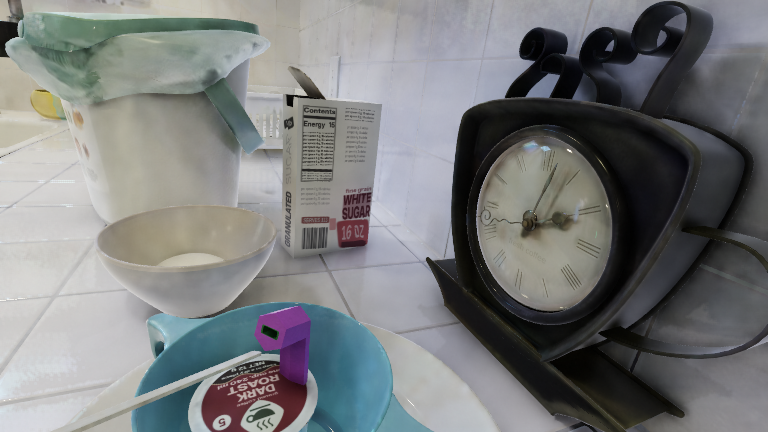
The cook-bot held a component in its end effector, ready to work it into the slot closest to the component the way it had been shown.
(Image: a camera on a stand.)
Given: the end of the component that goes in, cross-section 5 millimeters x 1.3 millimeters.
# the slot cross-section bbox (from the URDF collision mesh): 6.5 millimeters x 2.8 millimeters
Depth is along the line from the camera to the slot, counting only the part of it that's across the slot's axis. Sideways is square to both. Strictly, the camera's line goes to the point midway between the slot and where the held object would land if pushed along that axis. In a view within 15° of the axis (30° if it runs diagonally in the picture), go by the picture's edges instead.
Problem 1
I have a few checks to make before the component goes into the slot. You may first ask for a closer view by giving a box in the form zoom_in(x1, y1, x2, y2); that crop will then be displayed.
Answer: zoom_in(190, 300, 290, 400)
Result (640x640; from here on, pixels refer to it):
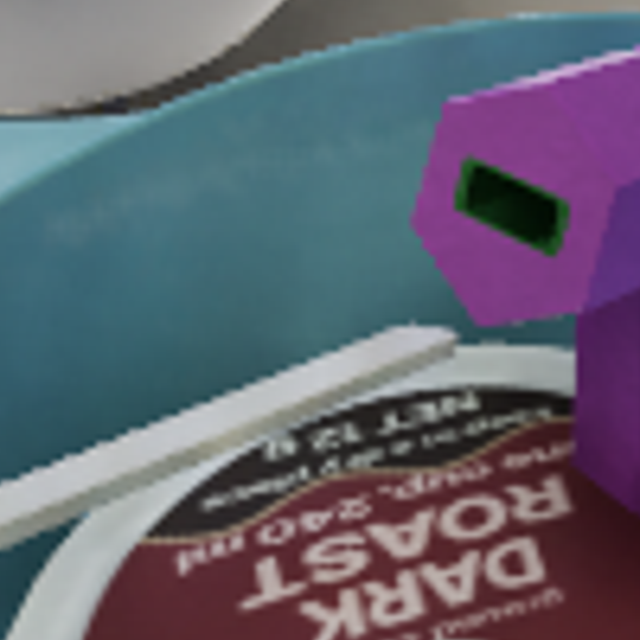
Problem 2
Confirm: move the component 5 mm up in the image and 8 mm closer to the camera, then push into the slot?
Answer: Not yet. Swing the component's tail end 5° closer to the camera, pivoting on its leading end. Roll it 19° clockwise, as seen from its tail end. Then make that move, and slide it straight in.
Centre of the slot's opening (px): [511, 206]
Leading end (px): [432, 338]
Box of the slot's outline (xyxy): [461, 162, 561, 250]
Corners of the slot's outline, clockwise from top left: [474, 162], [561, 204], [549, 250], [461, 207]
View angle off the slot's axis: 40°
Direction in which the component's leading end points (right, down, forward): [0.43, 0.04, 0.90]
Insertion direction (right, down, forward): [0.36, 0.07, 0.93]
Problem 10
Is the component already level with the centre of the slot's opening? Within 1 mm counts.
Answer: Yes
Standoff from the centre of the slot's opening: 1 mm
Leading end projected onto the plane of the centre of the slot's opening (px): [438, 336]
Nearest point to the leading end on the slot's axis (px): [505, 208]
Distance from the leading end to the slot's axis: 9 mm
